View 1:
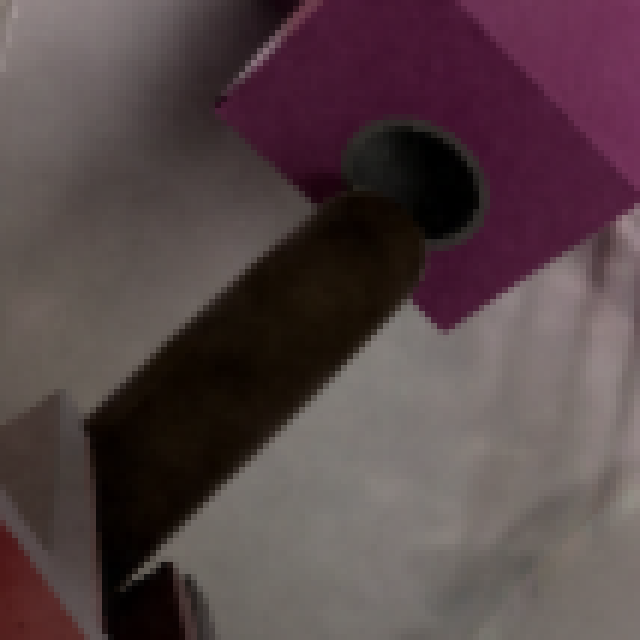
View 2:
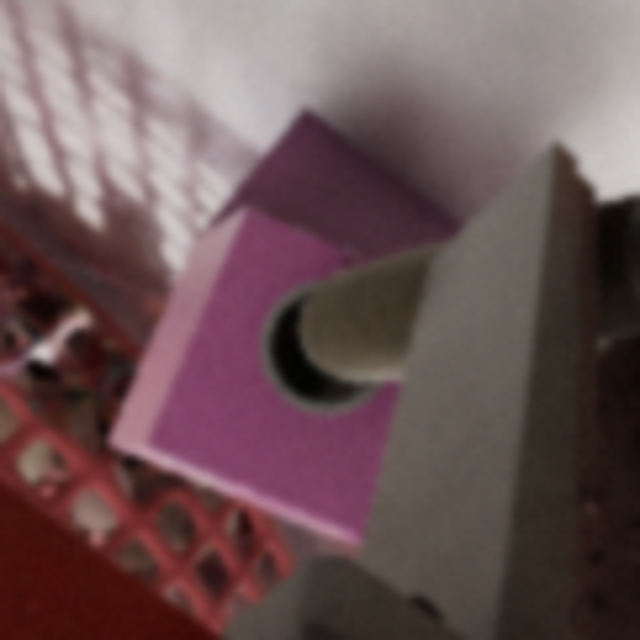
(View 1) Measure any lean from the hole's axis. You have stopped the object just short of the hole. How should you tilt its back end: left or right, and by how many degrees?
Right, 10°
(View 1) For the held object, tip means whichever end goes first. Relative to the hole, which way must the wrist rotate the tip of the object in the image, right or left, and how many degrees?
Left, 10 degrees
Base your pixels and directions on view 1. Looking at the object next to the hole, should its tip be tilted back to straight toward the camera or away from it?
Its tip should be tilted back away from the camera.
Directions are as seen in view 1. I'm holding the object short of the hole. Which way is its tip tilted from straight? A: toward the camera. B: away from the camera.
A
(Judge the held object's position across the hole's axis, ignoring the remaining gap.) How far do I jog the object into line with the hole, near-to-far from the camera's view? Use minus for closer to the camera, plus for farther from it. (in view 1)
-2.4 mm
